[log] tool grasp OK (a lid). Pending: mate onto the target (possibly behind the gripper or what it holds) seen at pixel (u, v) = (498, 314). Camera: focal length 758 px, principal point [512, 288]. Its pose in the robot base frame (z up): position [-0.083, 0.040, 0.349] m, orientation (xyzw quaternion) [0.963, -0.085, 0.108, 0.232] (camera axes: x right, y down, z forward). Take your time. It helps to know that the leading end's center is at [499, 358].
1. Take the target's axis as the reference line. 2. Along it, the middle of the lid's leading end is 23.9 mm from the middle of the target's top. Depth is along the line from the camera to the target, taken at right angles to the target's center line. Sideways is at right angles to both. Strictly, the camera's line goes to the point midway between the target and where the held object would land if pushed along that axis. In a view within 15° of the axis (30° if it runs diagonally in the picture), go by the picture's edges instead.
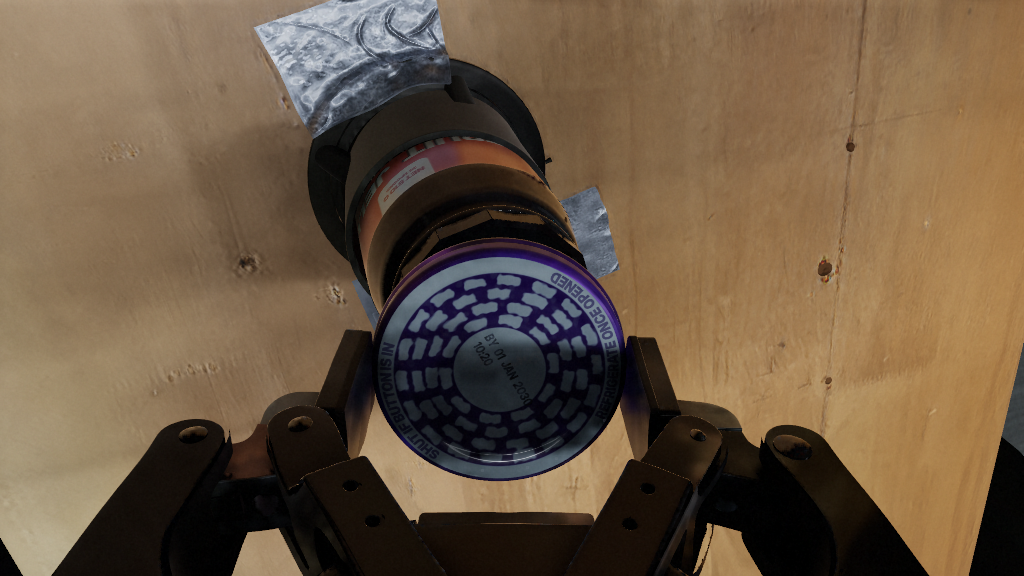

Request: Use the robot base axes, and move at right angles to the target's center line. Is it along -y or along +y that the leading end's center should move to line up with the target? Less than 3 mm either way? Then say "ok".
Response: ok
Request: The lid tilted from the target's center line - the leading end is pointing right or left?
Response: right
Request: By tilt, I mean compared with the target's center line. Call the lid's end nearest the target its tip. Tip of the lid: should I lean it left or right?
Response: Left.
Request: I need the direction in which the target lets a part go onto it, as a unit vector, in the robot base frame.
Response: [0.00, 0.00, -1.00]
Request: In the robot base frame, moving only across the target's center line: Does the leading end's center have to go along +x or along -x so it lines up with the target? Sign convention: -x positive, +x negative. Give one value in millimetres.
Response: -5.4
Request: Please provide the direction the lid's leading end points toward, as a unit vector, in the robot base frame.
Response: [0.20, -0.15, -0.97]
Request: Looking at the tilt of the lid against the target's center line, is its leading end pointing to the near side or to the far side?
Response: far side
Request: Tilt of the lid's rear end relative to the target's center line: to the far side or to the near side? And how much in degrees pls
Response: near side, 11°
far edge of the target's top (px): [533, 388]
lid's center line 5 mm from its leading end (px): [499, 366]
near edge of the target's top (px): [458, 229]
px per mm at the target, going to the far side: 2.9
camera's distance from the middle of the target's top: 22.4 cm
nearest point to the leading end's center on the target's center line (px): [518, 355]
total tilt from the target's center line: 14°
